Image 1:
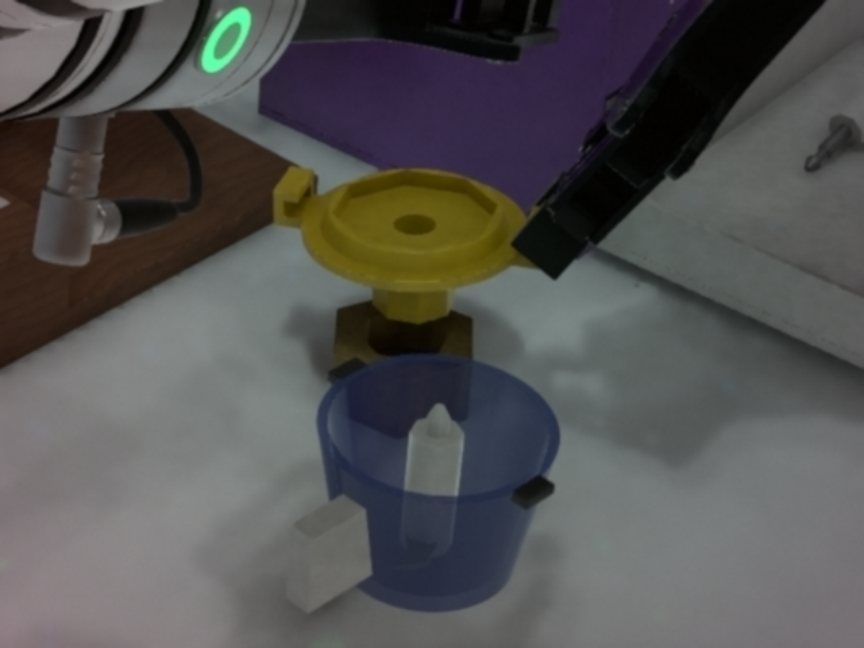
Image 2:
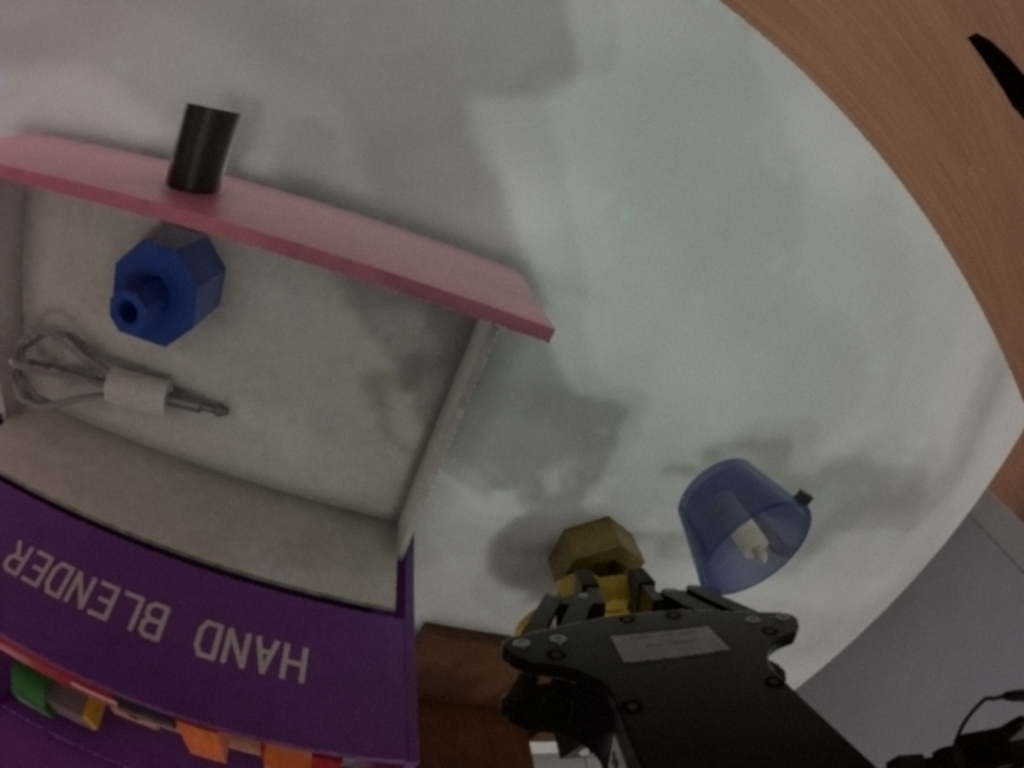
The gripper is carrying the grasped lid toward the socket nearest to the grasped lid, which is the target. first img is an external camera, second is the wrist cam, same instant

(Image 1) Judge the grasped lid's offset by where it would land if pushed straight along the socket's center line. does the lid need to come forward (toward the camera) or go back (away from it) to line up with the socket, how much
forward, 13.8 mm

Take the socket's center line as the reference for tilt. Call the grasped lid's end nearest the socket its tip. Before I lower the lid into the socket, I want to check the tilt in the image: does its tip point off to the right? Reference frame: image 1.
Yes

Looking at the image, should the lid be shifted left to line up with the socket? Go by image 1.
Yes

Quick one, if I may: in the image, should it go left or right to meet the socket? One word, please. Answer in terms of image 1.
left

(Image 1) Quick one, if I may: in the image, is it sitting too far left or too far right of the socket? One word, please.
right

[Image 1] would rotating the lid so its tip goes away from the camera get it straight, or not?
yes

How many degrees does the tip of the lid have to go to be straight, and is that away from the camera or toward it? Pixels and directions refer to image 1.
4°, away from the camera
